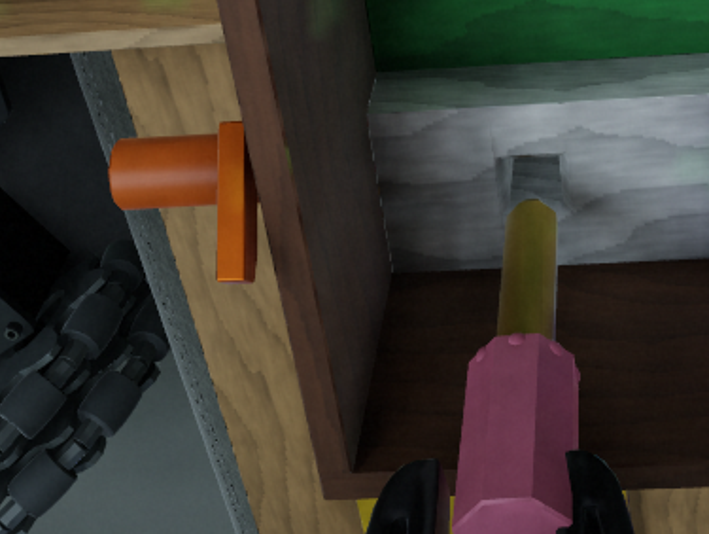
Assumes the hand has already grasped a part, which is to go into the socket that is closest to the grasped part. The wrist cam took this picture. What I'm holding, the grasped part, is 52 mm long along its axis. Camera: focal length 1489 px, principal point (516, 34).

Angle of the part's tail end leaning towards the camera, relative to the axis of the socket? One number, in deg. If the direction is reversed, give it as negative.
-1
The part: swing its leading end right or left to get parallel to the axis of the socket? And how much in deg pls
0°
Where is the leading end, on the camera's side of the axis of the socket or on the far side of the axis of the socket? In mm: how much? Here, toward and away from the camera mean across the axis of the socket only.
camera's side, 2 mm
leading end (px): (533, 208)
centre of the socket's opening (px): (533, 185)
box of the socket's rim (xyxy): [498, 156, 568, 213]
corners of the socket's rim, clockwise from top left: (498, 160), (563, 156), (568, 210), (504, 213)
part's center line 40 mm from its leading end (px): (519, 448)
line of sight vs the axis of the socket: 34°
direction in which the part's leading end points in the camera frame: [0.04, -0.49, 0.87]
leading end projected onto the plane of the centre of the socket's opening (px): (535, 170)
